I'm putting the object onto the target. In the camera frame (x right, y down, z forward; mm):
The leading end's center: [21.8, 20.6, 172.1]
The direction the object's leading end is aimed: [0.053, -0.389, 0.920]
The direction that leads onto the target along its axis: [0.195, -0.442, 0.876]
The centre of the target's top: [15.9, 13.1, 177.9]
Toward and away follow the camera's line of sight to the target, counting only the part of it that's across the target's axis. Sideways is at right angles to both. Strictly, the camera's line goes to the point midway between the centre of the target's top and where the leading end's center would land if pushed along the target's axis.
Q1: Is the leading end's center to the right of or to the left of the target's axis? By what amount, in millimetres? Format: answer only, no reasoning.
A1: Right, 8 mm

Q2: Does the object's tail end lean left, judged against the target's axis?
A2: No

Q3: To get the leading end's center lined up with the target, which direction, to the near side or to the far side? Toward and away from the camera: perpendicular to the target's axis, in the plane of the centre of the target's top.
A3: Near side
